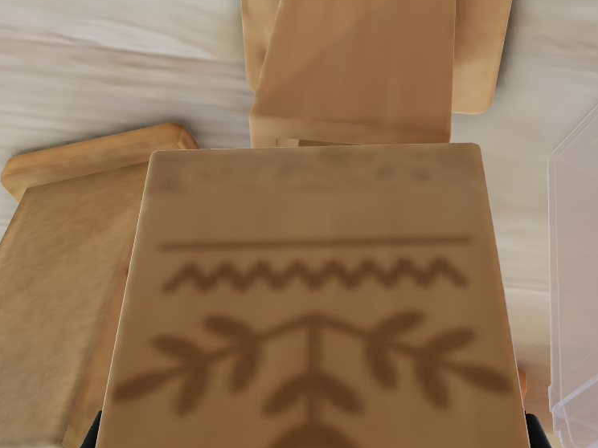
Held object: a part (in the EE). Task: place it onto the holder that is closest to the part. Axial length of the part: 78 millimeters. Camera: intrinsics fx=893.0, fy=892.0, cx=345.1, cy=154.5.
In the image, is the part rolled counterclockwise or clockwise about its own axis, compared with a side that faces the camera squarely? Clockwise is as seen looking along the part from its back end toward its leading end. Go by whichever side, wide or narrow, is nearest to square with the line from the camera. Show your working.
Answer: Across its leading end, its midline runs from (176,251) to (470,242)
Square to the camera, that would run from (175,246) to (469,247)
So it's rolled about 3° counterclockwise
Answer: Counterclockwise
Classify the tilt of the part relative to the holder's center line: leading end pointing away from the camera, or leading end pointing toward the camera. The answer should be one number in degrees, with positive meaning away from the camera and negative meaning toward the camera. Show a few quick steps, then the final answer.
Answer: Leading end at (323,247)
20 mm back along its center line: (322,369)
If it were straight, that would be at (304,368)
The difference has a component of 0.1 px away from the camera
At about 4.08 px/mm, that's 0.1 / 4.08 = 0.0 mm
Its back end leans asin(0.0 / 20) = 0° that way
Answer: 0
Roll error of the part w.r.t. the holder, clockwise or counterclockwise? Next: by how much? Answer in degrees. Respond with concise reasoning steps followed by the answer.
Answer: Across its leading end, its midline runs from (176,251) to (470,242)
Matched to the holder, that would run from (175,246) to (469,247)
So it's rolled about 3° counterclockwise
Answer: 3° counterclockwise
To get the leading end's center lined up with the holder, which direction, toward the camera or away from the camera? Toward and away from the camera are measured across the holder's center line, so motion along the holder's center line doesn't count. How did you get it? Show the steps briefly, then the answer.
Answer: Leading end at (323,247), holder at (346,192)
Gap along the axis ≈ 18.4 mm
Pushed straight on, it lands at (337,156)
Its miss has a component of 33.9 px toward the camera
Scale that way ≈ 4.21 px/mm
Offset = 33.9 / 4.21 = 8.1 mm
Answer: Away
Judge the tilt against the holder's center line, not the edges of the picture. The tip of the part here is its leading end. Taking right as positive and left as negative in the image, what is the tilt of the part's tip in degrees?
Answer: -7°
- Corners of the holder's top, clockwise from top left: (246,114), (453,133), (434,259), (256,242)
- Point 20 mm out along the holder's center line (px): (332,290)
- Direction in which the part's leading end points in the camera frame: [-0.01, -0.72, 0.69]
